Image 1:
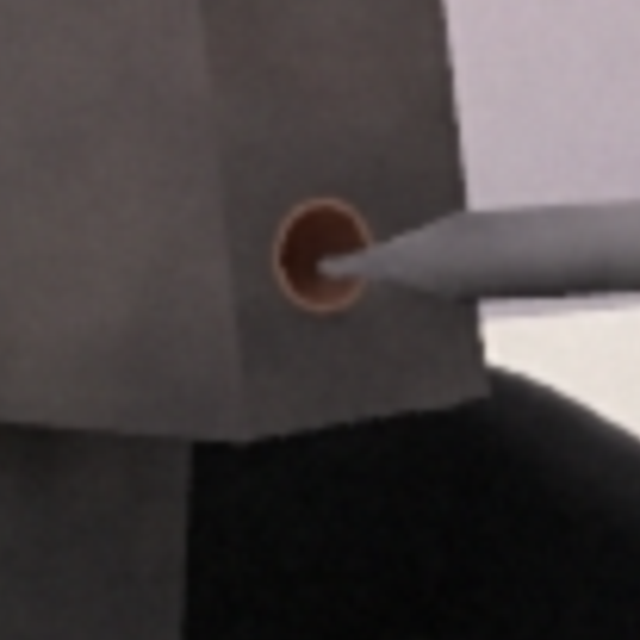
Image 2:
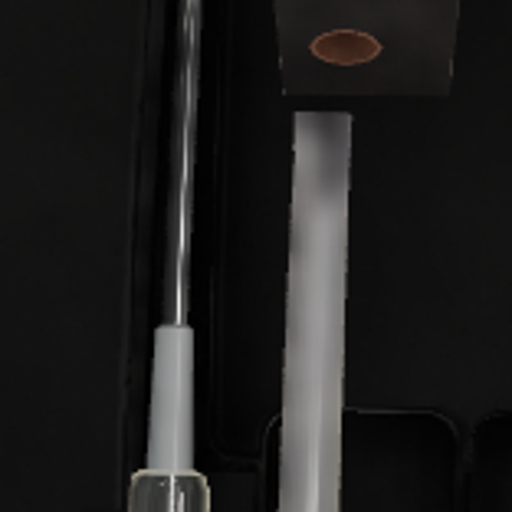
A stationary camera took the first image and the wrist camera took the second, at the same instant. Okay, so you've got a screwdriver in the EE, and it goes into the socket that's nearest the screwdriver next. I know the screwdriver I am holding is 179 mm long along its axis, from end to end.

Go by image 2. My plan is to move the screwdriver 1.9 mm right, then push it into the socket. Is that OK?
Not yet. Tilt the screwdriver's tail end 3.4° farther from the camera, pivoting on its leading end. Then make that move, and slide it straight in.
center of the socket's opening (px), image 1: (323, 255)
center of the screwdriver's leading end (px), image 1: (358, 263)
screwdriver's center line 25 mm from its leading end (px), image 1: (586, 249)
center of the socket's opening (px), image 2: (345, 47)
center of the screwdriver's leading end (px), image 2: (323, 114)
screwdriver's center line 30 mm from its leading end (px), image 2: (311, 421)
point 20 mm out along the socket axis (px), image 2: (342, 242)
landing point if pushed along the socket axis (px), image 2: (324, 47)
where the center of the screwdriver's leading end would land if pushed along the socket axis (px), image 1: (294, 260)
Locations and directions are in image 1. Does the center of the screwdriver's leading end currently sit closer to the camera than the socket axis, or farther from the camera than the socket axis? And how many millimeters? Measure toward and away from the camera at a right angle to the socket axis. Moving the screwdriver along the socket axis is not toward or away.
closer, 1.9 mm
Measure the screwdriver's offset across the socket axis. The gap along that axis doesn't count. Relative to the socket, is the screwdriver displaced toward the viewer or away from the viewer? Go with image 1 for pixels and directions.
Toward the viewer
